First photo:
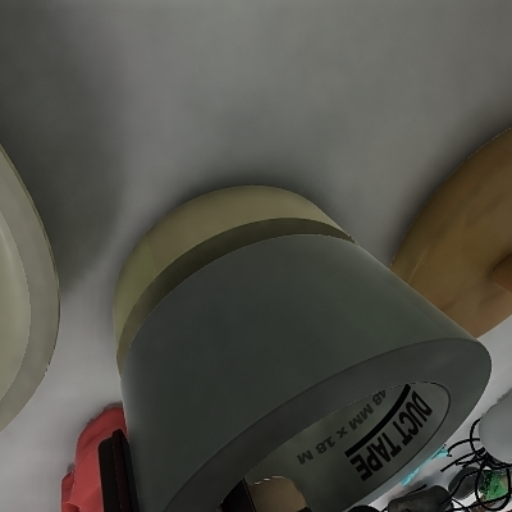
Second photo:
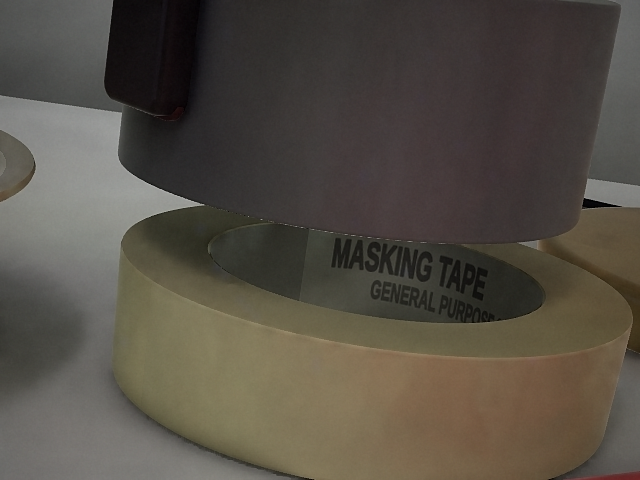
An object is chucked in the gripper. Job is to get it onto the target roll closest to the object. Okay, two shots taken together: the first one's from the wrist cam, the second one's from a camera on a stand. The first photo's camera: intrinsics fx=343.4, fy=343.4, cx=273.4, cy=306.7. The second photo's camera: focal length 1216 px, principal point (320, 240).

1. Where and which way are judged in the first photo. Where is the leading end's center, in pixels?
(270, 359)

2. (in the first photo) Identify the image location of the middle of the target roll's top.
(261, 342)

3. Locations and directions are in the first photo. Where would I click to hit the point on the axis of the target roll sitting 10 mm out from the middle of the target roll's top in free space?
(271, 358)

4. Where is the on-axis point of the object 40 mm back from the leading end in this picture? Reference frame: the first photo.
(325, 454)

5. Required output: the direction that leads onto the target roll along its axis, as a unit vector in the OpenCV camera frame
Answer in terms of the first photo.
[-0.41, -0.60, 0.69]

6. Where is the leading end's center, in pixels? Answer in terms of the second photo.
(348, 180)

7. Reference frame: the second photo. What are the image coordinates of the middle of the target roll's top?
(376, 264)

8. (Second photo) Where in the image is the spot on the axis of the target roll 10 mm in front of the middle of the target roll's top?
(382, 221)

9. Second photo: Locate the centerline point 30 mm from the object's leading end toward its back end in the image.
(368, 47)

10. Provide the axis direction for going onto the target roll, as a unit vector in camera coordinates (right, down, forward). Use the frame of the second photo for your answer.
[-0.13, 0.96, 0.24]

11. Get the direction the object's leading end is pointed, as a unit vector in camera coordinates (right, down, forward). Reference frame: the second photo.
[-0.14, 0.96, 0.25]

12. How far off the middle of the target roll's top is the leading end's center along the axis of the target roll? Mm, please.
17.3 mm

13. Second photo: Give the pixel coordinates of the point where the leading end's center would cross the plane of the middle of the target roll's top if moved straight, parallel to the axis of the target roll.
(338, 254)

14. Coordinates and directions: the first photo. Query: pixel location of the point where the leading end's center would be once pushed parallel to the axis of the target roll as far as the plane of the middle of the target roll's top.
(253, 329)

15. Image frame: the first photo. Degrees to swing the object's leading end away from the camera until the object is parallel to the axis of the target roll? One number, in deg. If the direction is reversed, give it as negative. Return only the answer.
0.3

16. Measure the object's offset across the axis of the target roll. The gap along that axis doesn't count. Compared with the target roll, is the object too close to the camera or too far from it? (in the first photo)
Too close

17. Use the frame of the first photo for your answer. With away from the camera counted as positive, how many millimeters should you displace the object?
9.8 mm
